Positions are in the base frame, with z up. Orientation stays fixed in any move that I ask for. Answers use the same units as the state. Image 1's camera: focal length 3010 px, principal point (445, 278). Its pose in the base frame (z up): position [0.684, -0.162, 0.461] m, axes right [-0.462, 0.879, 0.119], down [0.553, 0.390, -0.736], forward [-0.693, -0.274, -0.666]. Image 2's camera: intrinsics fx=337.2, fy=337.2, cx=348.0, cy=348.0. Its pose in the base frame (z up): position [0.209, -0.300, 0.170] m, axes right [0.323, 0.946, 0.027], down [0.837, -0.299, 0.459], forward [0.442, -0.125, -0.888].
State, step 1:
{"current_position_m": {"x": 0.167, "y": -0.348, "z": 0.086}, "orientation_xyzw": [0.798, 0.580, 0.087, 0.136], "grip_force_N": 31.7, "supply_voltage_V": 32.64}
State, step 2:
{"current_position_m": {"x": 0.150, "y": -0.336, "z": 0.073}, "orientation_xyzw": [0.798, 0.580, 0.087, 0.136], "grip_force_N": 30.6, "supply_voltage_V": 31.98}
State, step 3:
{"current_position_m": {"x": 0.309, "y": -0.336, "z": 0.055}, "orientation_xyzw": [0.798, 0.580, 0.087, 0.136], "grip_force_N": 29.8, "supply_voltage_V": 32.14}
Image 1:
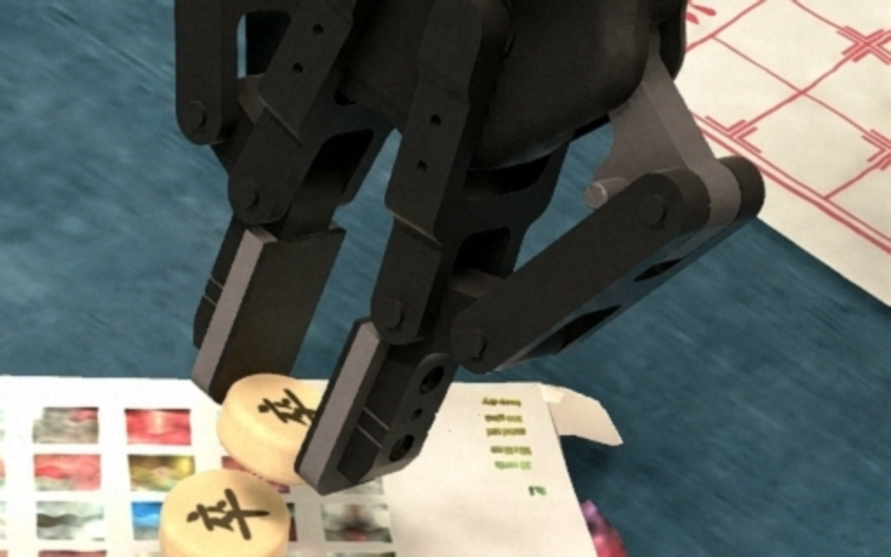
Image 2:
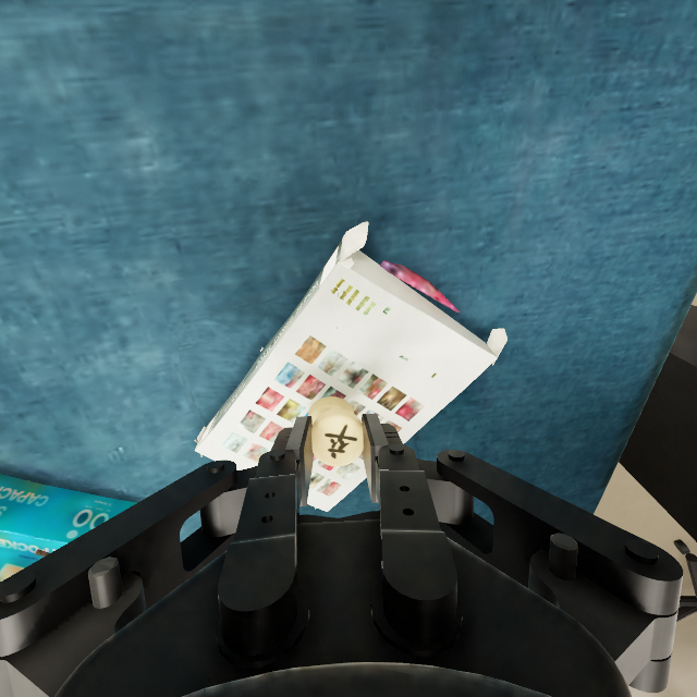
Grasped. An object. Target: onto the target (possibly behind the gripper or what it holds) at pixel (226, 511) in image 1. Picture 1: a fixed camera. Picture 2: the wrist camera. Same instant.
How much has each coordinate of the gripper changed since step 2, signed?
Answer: {"x": 0.159, "y": 0.000, "z": -0.018}

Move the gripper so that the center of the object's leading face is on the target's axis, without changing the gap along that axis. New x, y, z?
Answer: {"x": 0.316, "y": -0.342, "z": 0.055}

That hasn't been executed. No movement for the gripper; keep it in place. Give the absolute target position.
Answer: {"x": 0.309, "y": -0.336, "z": 0.055}
